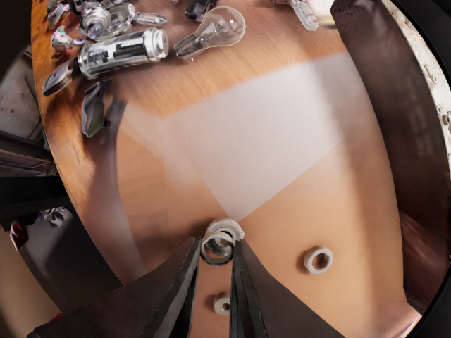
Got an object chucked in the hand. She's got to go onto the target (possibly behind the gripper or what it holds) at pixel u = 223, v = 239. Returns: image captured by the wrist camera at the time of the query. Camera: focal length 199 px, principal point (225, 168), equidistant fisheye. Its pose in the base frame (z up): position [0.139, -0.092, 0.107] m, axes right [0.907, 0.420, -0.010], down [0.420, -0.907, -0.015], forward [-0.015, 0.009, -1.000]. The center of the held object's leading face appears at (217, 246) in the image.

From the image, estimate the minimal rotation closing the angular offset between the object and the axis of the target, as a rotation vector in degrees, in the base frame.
[0, 0, 0]
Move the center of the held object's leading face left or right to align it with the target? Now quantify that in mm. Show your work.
Leading end at (217, 246), target at (223, 239)
Gap along the axis ≈ 7.0 mm
Pushed straight on, it lands at (218, 241)
Its miss has a component of 5.5 px left
Scale that way ≈ 1.81 px/mm
Offset = 5.5 / 1.81 = 3.0 mm
Answer: right, 3.0 mm
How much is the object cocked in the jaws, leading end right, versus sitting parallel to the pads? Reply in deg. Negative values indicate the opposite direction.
0
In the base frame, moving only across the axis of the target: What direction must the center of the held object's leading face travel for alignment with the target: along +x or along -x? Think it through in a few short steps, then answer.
Move right ≈ 3.1 mm, along [0.94, 0.33, 0.00]
Move to the far side ≈ -1.9 mm, along [0.33, -0.94, 0.00]
x: 3.1 × 0.94 + -1.9 × 0.33 = 2.3 mm
Answer: +x
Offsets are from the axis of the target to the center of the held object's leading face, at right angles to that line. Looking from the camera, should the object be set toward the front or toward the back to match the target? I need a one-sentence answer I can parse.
It should be set toward the front.
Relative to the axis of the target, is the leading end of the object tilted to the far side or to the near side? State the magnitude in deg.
0°
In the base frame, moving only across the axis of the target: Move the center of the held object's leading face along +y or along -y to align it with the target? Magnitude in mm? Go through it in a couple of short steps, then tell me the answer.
Move right ≈ 3.1 mm, along [0.94, 0.33, 0.00]
Move to the far side ≈ -1.9 mm, along [0.33, -0.94, 0.00]
y: 3.1 × 0.33 + -1.9 × -0.94 = 2.8 mm
Answer: +y, 2.8 mm
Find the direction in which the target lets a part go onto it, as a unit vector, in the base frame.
[0.00, 0.00, -1.00]
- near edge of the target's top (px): (225, 220)
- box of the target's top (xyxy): [204, 220, 243, 256]
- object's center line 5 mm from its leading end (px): (217, 250)
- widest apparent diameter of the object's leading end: 34 px
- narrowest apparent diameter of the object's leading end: 30 px
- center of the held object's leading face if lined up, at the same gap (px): (223, 243)
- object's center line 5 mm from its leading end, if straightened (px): (217, 250)
